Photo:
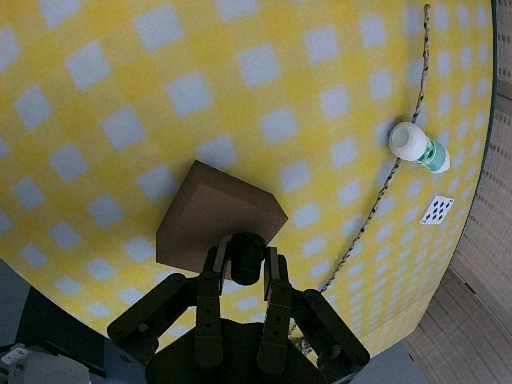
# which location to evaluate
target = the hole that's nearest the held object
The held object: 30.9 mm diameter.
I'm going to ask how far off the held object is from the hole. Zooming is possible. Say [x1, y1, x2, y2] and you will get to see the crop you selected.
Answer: [160, 150, 280, 270]
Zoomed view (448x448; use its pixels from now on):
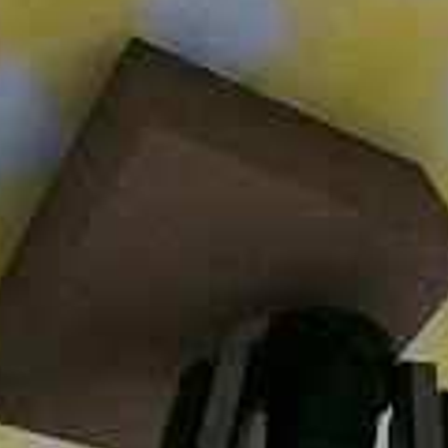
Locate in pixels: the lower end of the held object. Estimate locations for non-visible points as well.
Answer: [327, 359]
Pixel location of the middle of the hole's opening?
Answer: [280, 364]
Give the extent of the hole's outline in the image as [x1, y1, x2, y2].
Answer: [209, 310, 349, 413]
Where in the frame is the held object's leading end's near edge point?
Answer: [311, 303]
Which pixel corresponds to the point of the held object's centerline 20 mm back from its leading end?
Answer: [321, 427]
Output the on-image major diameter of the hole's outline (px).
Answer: 143 px
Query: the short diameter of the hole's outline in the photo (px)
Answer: 98 px
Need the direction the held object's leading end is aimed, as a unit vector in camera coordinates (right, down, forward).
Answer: [0.04, -0.51, 0.86]
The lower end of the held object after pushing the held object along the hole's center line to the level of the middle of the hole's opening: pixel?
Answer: [316, 329]
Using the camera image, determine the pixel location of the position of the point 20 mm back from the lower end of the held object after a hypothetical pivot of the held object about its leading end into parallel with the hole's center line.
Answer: [354, 427]
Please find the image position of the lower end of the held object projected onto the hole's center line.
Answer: [290, 394]
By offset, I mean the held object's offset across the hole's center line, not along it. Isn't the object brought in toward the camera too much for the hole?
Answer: Yes
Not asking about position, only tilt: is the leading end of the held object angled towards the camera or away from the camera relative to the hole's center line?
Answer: Away
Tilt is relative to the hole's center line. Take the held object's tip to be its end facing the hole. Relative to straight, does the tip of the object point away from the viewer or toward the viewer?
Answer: away
